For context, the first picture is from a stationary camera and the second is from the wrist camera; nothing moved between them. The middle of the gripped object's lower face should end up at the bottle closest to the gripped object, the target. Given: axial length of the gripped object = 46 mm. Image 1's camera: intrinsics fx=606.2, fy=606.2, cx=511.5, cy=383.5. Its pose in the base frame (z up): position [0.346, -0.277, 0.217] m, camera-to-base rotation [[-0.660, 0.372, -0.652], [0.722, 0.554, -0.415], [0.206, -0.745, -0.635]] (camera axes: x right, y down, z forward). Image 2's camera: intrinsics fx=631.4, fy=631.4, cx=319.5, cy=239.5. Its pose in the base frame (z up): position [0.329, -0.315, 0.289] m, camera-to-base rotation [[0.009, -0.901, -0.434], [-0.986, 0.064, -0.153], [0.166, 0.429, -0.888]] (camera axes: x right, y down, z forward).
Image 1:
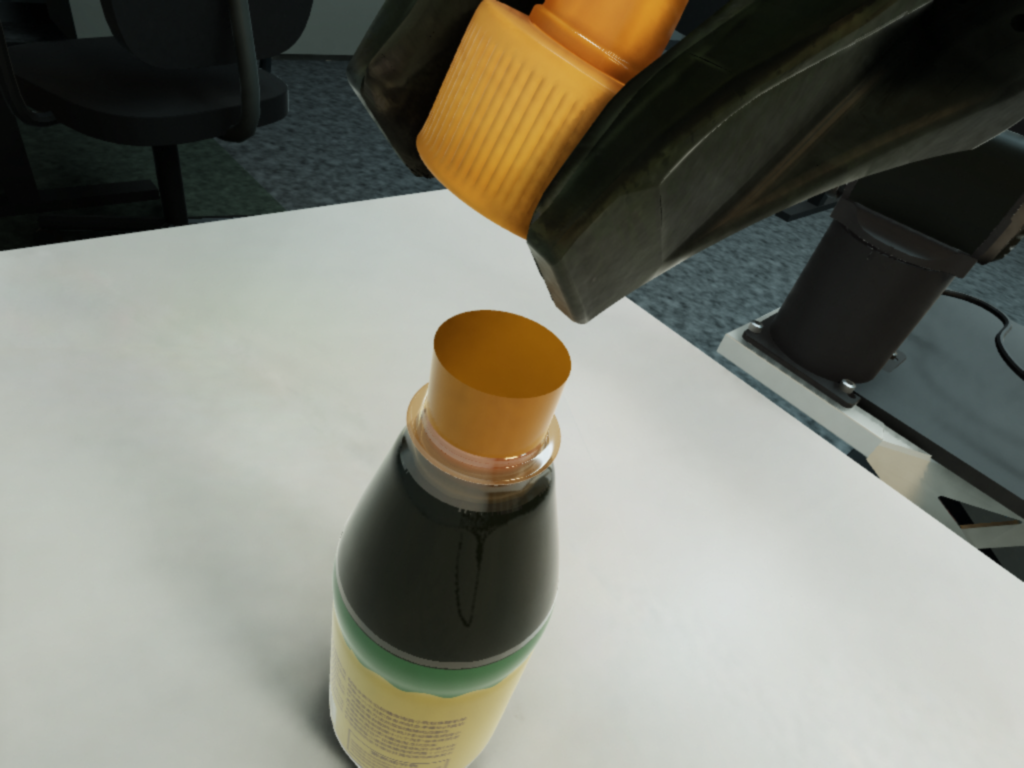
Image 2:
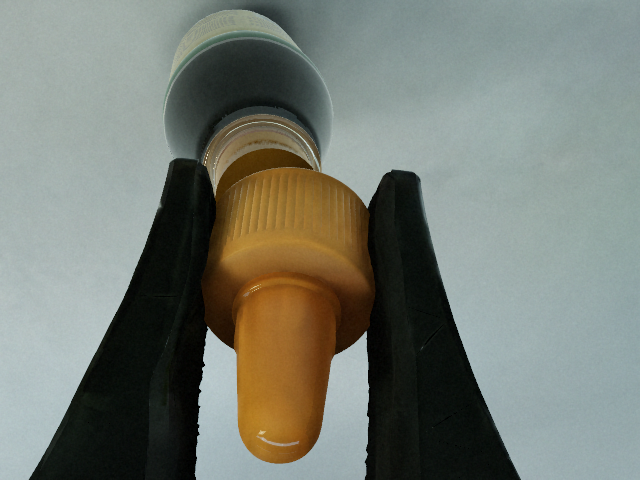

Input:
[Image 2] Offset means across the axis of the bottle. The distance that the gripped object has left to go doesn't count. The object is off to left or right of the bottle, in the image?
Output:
Right

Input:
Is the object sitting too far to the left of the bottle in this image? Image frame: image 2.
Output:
No

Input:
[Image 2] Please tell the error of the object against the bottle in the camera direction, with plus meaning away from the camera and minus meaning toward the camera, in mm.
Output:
-4.6 mm

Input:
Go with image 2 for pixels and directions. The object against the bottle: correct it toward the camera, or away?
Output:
away

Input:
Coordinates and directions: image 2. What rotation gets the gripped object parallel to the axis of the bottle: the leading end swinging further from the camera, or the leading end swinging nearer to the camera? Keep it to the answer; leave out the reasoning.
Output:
further

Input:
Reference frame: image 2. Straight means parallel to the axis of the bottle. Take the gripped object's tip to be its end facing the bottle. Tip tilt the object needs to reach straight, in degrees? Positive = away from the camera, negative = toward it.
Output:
+12°

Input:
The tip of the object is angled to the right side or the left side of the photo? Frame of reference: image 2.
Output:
It is angled to the right side.

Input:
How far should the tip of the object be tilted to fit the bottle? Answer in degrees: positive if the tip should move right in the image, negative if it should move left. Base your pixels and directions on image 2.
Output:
-12°

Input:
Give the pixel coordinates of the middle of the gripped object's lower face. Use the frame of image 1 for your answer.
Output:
(514, 193)

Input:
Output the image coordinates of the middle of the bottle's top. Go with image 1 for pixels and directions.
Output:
(503, 350)

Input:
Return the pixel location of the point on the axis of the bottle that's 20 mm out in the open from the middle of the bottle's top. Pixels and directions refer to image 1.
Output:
(528, 252)

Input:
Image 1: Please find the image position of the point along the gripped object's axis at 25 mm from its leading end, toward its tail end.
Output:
(611, 15)

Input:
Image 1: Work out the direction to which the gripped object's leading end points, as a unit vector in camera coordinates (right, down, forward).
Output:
[-0.47, 0.71, 0.52]

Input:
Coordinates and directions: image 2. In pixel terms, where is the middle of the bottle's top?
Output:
(269, 200)

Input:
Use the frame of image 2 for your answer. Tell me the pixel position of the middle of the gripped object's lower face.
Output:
(291, 234)

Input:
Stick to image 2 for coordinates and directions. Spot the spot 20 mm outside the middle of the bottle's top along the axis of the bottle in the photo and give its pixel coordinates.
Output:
(278, 236)

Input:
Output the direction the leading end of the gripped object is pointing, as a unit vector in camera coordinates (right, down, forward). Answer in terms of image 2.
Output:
[0.01, -0.64, 0.77]

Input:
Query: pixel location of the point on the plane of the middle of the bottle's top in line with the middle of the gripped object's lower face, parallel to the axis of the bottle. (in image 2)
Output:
(275, 179)

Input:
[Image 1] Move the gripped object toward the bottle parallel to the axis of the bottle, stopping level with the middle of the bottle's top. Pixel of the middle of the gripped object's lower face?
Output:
(478, 355)

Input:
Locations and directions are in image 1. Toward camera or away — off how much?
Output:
3.2 mm toward the camera.

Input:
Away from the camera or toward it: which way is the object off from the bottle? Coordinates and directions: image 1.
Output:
toward

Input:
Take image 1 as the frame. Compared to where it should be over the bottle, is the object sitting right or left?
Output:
left

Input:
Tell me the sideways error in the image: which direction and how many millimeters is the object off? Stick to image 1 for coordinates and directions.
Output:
Left, 4.1 mm
